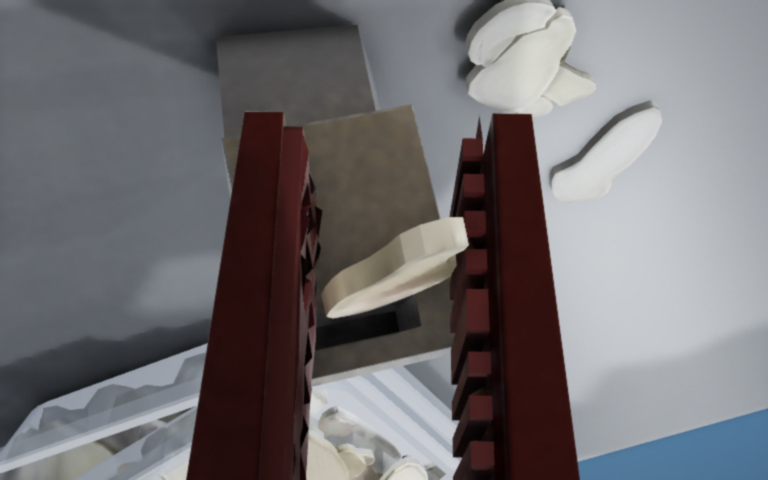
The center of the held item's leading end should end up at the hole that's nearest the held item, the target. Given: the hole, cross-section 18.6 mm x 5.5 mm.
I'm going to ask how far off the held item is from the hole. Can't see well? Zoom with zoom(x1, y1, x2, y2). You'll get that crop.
zoom(270, 130, 520, 380)
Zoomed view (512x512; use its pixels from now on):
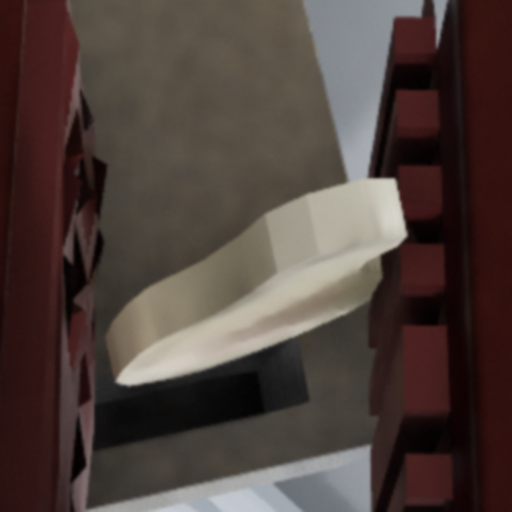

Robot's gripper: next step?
Turn the held item 6° clockwise, as seen from its back end. Then guide it straight in.

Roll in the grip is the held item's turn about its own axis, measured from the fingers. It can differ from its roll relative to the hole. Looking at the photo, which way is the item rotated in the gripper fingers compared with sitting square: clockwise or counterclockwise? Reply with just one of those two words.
counterclockwise

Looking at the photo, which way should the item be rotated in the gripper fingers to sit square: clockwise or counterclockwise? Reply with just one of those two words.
clockwise

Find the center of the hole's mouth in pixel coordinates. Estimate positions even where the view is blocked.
[186, 393]

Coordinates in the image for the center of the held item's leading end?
[225, 340]

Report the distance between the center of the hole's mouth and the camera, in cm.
13.5 cm

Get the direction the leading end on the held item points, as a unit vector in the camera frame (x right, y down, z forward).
[-0.12, 0.21, 0.97]

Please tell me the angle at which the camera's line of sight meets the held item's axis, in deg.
11°

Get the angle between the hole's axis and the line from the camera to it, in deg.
9°

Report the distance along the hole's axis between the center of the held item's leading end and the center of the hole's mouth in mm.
Can't tell exactly when looking along the axis: probably 22 to 36 mm. A look from the side would help.

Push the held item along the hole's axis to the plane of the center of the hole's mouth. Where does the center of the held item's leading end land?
[182, 389]

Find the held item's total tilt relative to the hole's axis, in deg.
0°
